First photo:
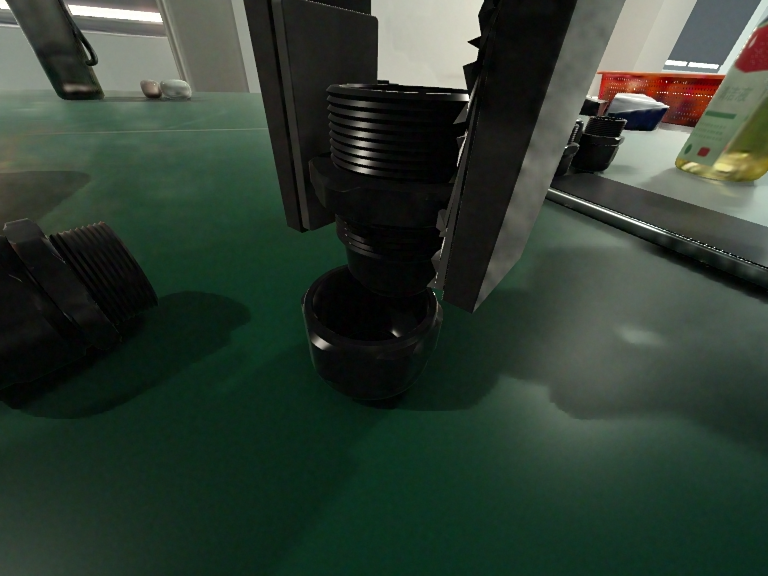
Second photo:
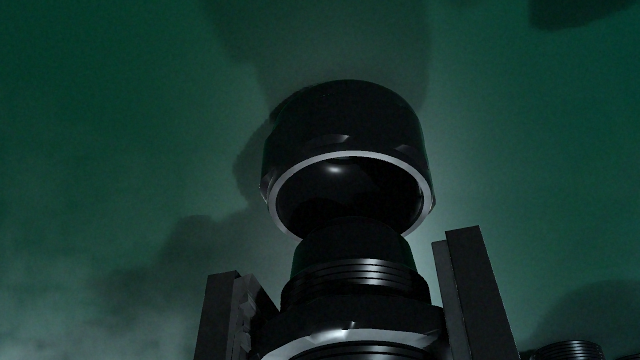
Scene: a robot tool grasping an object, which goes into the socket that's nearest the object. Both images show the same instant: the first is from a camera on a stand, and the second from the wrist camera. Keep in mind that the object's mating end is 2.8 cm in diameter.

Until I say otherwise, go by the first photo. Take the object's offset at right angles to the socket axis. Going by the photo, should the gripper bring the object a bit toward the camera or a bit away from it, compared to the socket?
A bit toward the camera, 5.4 mm.
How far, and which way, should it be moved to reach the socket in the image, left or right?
6.5 mm left
